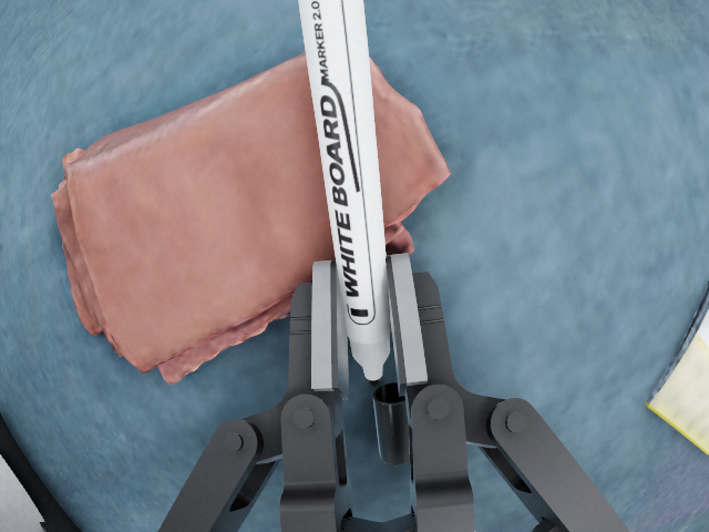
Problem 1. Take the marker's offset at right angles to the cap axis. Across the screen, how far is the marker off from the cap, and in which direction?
6 mm to the left
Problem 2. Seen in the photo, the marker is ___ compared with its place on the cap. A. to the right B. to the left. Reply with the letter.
B
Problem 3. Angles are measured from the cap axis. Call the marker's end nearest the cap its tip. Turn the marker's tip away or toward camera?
toward
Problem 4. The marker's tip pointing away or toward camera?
away
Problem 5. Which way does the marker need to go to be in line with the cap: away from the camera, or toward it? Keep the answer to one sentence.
It needs to go toward the camera.
